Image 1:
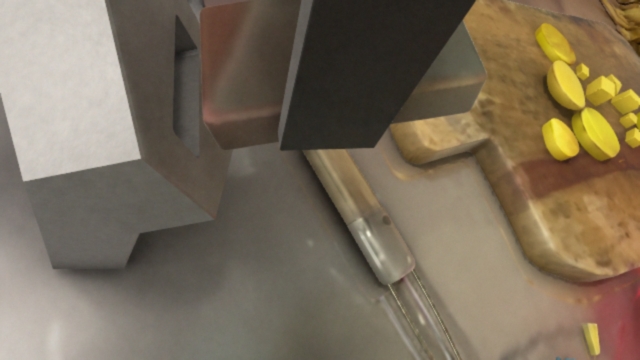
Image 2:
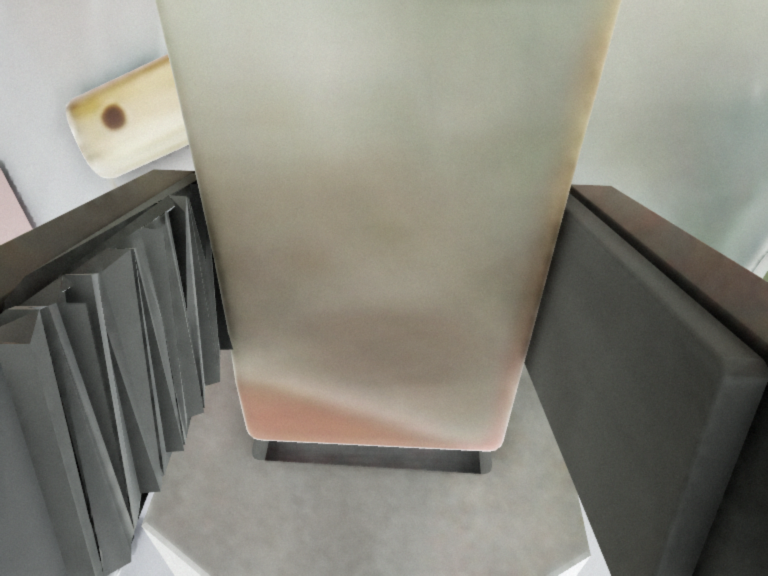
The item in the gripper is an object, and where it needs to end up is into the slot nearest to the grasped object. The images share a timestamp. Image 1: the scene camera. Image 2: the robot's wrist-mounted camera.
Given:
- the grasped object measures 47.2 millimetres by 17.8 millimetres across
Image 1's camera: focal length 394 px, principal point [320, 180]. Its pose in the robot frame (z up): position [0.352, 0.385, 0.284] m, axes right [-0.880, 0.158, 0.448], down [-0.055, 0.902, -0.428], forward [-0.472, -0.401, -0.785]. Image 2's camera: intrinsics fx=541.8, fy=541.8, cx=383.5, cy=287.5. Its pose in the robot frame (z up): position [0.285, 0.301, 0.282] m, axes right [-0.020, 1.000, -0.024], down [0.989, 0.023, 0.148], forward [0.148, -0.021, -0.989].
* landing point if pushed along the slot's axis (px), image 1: [185, 82]
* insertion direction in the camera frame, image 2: [-0.02, 0.73, 0.69]
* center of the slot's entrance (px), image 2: [373, 425]
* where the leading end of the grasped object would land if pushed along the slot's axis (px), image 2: [374, 432]
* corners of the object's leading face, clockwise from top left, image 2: [267, 371], [488, 383], [498, 457], [246, 443]

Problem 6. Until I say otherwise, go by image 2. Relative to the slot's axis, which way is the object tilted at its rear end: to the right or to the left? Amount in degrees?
0°
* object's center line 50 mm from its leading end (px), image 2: [378, 180]

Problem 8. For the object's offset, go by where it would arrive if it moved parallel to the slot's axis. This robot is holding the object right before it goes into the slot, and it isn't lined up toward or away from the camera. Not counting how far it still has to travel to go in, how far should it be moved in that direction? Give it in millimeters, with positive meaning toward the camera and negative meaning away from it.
-1.6 mm

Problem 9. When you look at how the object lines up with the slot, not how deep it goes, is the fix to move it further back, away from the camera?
Yes
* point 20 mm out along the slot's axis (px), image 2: [373, 364]
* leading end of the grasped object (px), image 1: [207, 78]
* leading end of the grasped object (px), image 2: [374, 411]
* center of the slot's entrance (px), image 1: [187, 84]

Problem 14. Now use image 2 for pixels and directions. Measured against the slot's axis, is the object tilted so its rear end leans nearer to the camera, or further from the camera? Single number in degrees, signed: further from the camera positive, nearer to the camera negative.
4

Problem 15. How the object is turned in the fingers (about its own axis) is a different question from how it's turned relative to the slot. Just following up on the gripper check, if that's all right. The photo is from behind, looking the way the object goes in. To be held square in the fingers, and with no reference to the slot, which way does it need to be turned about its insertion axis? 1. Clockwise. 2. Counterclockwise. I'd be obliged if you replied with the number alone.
2

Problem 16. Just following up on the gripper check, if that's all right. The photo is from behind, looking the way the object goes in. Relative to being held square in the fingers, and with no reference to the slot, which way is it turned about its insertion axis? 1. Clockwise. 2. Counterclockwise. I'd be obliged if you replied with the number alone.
1
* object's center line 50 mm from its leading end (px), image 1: [358, 54]
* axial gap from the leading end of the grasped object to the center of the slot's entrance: 7.7 mm
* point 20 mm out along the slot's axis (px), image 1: [245, 72]
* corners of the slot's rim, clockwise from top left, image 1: [175, 11], [198, 50], [199, 160], [172, 131]

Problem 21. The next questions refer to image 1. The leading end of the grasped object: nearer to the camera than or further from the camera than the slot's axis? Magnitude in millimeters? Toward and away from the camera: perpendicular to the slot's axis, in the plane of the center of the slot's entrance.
nearer, 1.4 mm
